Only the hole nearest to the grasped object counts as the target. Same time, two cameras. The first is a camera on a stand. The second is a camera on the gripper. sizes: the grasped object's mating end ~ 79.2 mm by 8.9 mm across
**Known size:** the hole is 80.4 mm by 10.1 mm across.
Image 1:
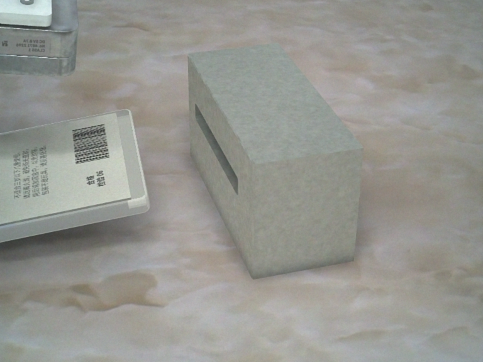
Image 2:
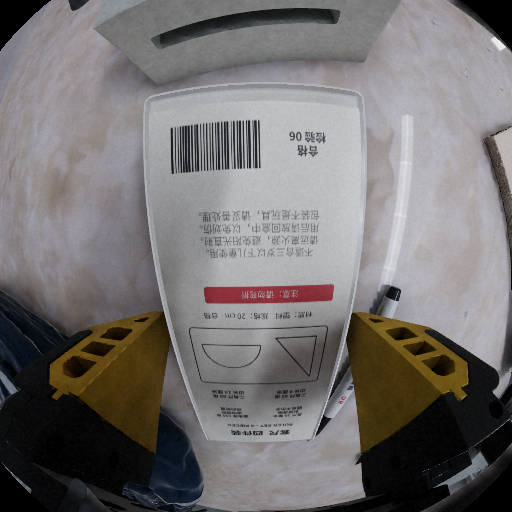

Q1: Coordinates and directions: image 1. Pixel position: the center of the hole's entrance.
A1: (215, 146)

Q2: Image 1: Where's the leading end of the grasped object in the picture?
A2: (141, 156)

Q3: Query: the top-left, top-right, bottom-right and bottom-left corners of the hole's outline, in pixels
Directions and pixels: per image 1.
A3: (195, 102), (238, 178), (237, 196), (195, 118)

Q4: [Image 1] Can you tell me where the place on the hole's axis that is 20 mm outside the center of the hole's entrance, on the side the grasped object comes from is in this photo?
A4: (176, 152)

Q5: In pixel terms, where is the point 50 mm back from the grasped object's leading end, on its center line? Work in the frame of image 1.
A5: (40, 176)

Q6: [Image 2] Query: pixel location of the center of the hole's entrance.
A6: (244, 20)

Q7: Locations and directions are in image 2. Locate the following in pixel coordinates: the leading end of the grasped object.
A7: (253, 84)

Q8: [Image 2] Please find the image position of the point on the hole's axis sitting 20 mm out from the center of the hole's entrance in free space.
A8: (249, 50)

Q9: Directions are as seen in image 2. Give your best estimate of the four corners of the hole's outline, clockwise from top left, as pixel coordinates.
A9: (148, 38), (341, 10), (336, 24), (158, 50)

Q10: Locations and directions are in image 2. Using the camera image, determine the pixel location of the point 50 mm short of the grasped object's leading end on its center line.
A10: (256, 221)

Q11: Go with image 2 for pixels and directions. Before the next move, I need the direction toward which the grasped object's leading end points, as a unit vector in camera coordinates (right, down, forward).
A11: [-0.02, -0.95, -0.32]

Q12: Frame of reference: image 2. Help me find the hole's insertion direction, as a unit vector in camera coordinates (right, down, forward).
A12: [-0.11, -0.98, -0.19]

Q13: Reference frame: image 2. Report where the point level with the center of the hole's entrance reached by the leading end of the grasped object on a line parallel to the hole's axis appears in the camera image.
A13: (243, 19)

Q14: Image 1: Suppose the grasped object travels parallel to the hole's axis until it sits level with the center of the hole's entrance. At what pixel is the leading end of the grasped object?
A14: (215, 145)

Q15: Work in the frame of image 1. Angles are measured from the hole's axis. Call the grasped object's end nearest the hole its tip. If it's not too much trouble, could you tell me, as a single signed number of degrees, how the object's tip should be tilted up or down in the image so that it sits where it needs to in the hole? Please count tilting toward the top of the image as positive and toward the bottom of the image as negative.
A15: -3.1°

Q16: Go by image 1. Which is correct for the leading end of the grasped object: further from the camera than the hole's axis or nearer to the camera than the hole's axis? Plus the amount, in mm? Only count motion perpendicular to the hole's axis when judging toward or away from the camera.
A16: 0 mm

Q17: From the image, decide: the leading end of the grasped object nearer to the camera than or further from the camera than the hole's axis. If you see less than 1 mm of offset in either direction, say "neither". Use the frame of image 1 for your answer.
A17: neither

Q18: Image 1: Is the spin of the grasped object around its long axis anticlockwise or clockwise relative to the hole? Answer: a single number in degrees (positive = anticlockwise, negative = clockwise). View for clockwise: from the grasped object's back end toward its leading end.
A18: -4.2

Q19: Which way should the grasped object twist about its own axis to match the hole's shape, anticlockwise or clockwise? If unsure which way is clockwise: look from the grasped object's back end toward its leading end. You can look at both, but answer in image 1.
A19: anticlockwise

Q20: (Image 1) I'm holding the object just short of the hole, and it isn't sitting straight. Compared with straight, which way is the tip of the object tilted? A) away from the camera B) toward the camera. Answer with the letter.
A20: B
